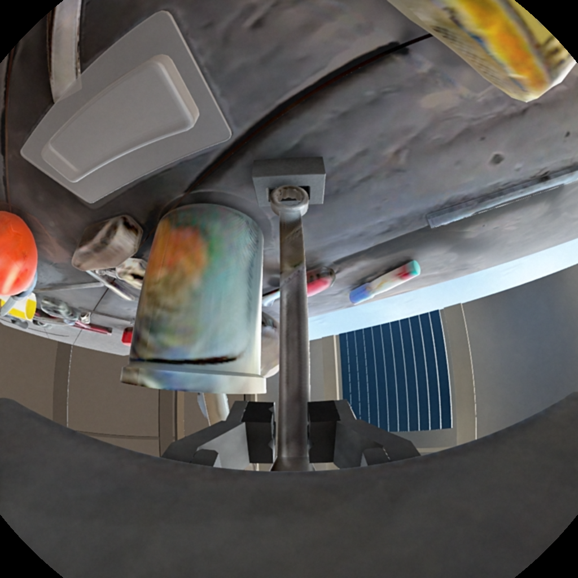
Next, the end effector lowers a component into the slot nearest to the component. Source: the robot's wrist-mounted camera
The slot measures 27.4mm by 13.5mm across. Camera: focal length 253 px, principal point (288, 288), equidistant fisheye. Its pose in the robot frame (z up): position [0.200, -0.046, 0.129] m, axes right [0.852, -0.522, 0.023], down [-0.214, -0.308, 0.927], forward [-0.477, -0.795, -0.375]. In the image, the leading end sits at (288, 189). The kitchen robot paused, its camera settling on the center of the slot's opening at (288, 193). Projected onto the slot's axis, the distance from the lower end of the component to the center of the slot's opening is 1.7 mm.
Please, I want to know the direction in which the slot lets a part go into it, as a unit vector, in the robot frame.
[0.00, 0.00, -1.00]
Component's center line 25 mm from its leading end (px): (288, 218)
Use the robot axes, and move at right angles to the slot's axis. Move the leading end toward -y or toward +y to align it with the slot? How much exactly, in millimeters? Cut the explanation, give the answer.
-y, 5.0 mm
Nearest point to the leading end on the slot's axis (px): (288, 195)
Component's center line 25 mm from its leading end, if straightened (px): (289, 221)
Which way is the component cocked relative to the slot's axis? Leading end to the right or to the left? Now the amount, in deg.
Right, 1°
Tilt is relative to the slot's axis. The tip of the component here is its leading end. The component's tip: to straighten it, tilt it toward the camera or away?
Toward, by 6°.
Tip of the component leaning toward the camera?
No
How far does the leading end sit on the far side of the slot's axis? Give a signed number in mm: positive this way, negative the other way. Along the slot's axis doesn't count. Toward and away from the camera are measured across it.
-5.9
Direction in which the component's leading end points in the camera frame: [-0.01, -0.88, 0.47]
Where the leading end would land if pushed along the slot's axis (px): (288, 187)
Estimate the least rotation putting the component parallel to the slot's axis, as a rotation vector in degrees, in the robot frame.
[5, -2, 0]
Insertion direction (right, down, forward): [-0.02, -0.93, 0.37]
